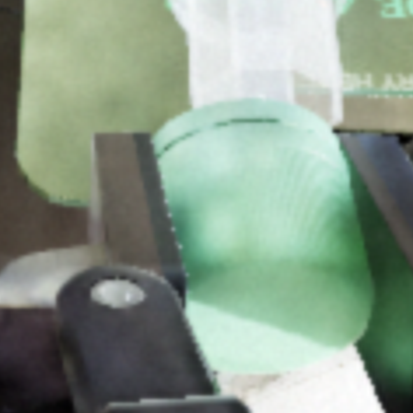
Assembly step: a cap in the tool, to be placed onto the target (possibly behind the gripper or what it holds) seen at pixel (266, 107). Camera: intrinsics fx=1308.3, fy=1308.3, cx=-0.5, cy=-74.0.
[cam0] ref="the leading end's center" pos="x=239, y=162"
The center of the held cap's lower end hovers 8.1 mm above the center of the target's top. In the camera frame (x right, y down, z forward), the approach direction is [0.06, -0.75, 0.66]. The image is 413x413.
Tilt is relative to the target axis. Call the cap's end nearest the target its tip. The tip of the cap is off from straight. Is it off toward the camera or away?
away

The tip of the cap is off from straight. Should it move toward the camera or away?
toward

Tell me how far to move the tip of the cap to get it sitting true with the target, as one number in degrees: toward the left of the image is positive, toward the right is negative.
-4°

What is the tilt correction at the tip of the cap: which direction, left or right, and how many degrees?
Right, 4°
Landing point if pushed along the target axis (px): x=236, y=108
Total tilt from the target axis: 8 degrees
